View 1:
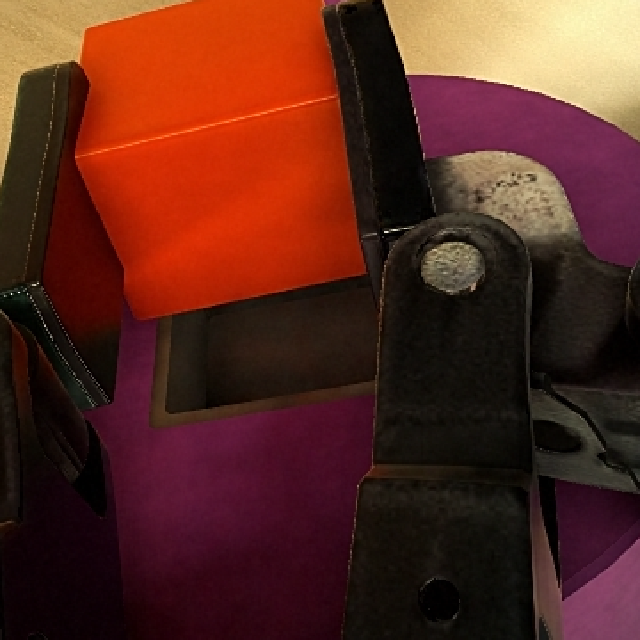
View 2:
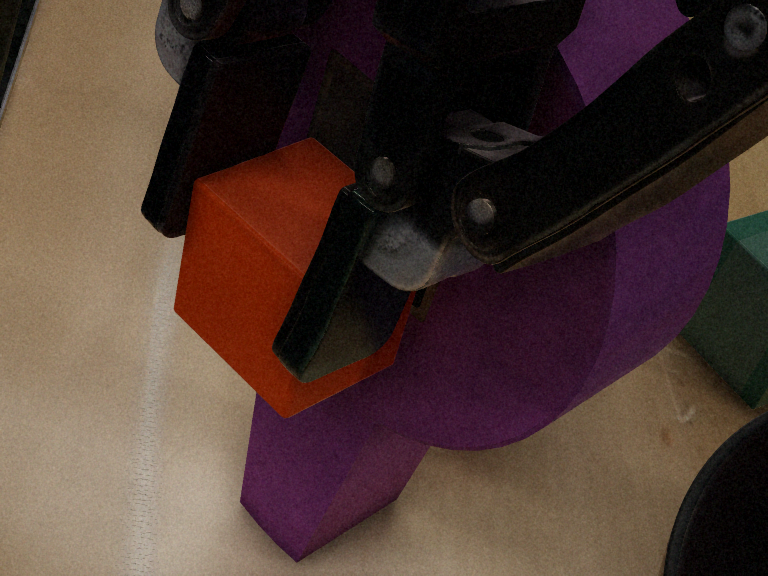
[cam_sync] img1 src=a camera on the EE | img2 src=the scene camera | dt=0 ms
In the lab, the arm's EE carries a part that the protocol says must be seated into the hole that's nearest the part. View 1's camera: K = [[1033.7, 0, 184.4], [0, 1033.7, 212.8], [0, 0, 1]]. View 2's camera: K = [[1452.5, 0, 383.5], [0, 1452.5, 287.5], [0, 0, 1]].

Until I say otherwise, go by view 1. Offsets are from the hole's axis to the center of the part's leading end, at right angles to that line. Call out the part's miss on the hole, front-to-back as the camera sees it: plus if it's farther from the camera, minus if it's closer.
+10.0 mm
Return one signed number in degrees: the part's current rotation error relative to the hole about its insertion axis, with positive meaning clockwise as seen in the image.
-3
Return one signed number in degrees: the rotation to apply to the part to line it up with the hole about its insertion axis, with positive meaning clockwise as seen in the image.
3
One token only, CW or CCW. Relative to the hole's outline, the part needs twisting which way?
CW
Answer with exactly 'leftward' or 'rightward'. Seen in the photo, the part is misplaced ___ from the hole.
leftward
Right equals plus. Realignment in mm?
2.1 mm
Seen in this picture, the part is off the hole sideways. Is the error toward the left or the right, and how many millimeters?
Toward the left, 2.1 mm
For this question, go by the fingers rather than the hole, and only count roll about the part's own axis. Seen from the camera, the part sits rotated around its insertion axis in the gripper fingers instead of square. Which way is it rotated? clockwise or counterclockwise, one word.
counterclockwise
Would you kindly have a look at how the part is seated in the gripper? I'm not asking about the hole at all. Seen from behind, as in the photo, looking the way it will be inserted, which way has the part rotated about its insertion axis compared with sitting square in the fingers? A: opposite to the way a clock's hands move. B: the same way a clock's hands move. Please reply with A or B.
A
